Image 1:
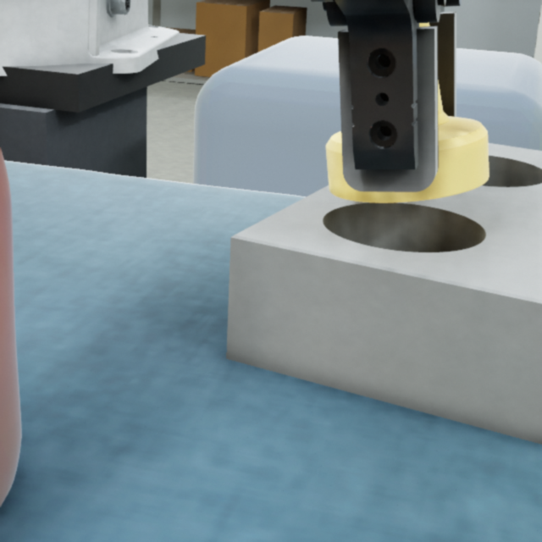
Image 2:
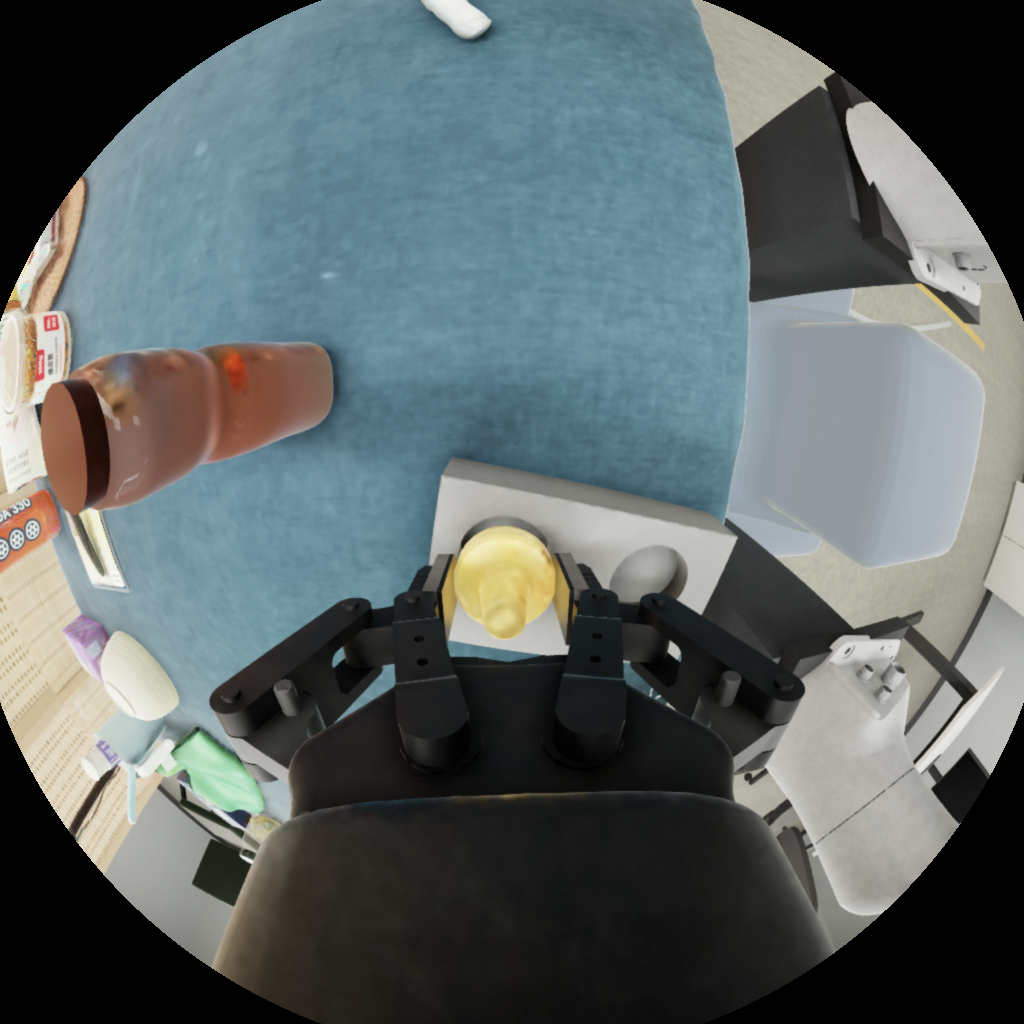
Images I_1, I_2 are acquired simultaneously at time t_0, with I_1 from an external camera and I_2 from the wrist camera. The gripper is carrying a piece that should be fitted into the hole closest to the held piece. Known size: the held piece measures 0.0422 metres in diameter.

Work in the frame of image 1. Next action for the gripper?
Tilt the piece's tail end 10.8° right, pivoting on its leading end. Then guide it straight in.
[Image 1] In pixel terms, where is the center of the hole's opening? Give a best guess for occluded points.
[404, 225]
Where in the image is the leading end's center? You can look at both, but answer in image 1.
[408, 184]
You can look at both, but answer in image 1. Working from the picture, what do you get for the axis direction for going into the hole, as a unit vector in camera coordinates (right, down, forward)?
[-0.05, 0.94, 0.35]
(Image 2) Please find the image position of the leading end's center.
[504, 572]
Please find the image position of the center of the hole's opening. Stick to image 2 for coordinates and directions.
[503, 559]
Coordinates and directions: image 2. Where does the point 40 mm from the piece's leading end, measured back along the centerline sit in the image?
[505, 612]
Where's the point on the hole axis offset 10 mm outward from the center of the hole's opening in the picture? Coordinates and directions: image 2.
[503, 570]
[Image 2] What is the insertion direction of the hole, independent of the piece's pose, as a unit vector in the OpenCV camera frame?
[-0.01, -0.37, 0.93]
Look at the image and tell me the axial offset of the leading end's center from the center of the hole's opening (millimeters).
11.3 mm
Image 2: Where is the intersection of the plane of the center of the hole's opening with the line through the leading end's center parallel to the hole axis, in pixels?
[504, 559]
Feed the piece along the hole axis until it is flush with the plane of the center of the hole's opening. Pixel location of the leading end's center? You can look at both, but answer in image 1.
[404, 225]
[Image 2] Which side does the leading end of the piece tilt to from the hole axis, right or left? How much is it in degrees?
Left, 0.5°
